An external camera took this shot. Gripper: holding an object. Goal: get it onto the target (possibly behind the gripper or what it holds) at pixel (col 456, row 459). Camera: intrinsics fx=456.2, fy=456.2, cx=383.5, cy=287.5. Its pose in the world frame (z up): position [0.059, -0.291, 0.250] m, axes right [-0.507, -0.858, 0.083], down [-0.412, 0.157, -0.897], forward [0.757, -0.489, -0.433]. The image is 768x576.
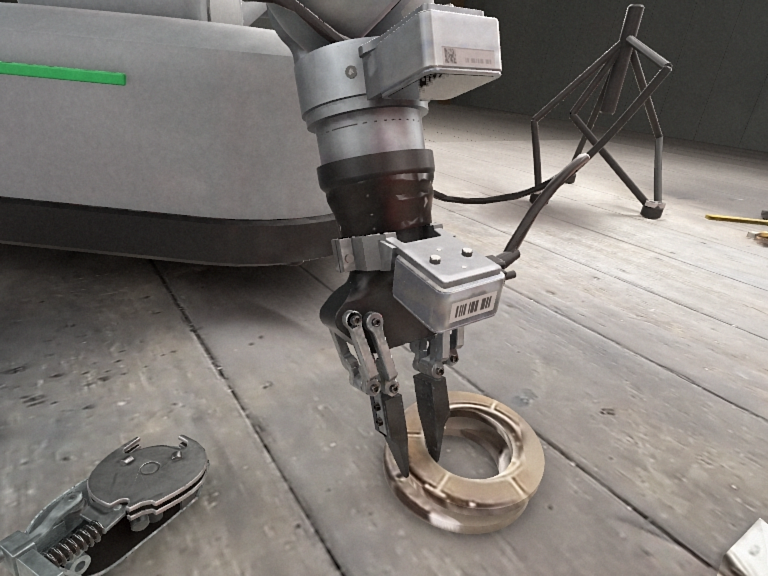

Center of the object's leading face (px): [466, 448]
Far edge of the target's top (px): [467, 412]
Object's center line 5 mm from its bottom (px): [467, 443]
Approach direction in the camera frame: [-0.08, 0.90, 0.43]
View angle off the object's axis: 43°
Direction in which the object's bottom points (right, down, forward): [-0.05, 0.87, 0.49]
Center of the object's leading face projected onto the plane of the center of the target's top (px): [465, 454]
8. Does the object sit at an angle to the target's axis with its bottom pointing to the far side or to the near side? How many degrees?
Far side, 4°
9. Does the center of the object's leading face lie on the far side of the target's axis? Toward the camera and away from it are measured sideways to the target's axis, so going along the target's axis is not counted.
Yes
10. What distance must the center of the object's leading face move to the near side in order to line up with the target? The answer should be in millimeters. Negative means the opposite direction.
7
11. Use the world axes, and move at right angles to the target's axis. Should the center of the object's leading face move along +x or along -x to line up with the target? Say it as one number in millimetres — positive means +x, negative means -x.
-1
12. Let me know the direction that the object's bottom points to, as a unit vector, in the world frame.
[0.04, -0.05, -1.00]
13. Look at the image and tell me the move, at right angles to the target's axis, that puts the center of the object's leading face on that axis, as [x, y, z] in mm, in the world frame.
[-1.1, 8.6, 0.0]
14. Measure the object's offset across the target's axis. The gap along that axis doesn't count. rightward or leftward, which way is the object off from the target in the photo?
rightward
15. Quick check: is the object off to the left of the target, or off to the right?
It's off to the right.
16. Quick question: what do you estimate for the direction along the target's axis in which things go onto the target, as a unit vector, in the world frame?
[0.00, 0.00, -1.00]
